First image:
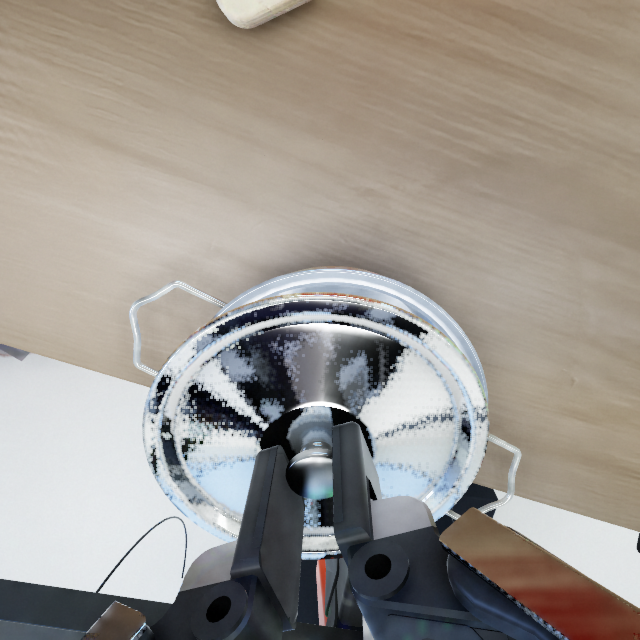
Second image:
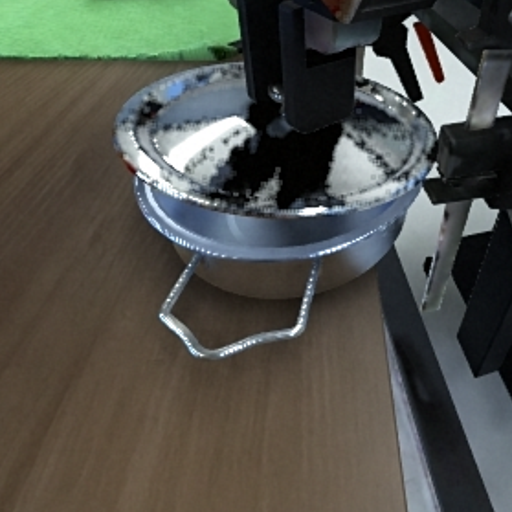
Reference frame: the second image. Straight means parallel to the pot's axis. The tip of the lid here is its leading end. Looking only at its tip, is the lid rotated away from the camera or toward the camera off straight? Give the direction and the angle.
Toward the camera, 5°
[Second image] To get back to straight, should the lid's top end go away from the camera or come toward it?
Toward
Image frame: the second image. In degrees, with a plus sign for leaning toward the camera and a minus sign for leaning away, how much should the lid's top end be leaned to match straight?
+5°
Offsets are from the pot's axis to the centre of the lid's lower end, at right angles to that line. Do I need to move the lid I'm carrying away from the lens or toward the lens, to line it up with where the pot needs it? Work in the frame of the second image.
I need to move it away from the lens.
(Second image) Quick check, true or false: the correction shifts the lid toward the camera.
False
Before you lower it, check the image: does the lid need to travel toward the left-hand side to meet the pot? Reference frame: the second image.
Yes
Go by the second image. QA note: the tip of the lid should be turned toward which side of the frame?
Right
